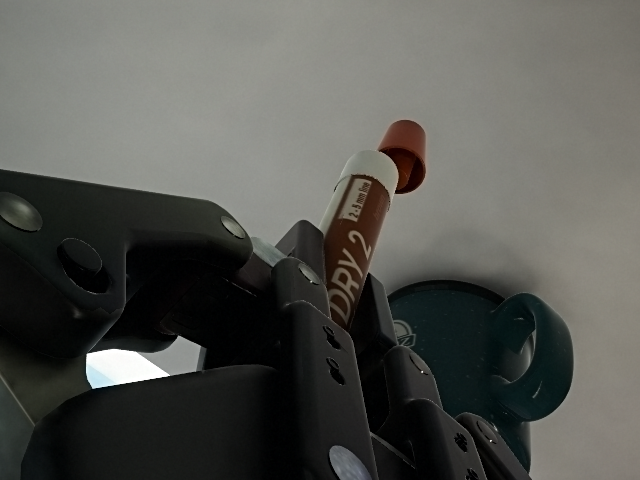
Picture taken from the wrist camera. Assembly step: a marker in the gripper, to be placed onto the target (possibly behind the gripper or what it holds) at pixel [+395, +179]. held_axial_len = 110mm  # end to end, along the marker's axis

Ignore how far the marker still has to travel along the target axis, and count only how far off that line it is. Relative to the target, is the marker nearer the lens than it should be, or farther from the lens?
Nearer

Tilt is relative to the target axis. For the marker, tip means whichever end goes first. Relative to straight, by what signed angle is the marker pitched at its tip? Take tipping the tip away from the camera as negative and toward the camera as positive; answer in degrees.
-2°

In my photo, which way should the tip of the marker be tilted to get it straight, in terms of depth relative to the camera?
Toward the camera

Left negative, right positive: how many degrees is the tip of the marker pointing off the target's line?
2°

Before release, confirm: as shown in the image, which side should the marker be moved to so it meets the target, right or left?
Right
